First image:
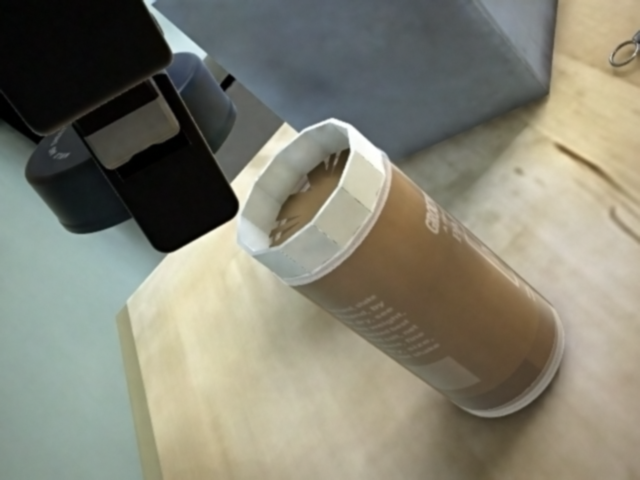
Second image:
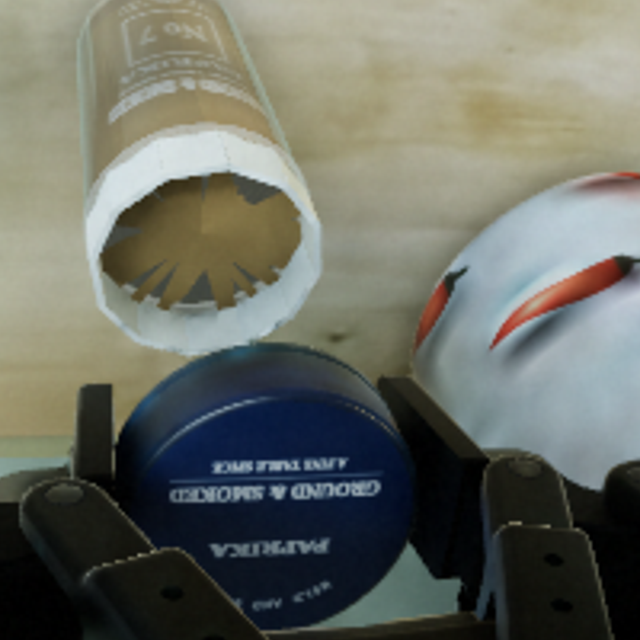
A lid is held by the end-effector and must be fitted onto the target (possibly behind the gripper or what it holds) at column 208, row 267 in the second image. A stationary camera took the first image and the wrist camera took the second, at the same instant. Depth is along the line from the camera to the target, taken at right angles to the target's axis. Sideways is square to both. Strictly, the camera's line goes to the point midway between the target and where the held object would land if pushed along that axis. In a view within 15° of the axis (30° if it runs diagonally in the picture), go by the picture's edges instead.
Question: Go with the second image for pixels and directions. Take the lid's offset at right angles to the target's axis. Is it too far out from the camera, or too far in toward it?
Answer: Too far out from the camera, 19 mm.

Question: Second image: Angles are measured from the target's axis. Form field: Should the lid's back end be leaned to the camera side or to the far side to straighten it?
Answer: The back end should be leaned 15° to the far side.

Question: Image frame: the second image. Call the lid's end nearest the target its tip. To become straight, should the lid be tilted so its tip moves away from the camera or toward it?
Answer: It should be tilted so its tip moves toward the camera.

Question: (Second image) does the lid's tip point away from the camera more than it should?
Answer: yes
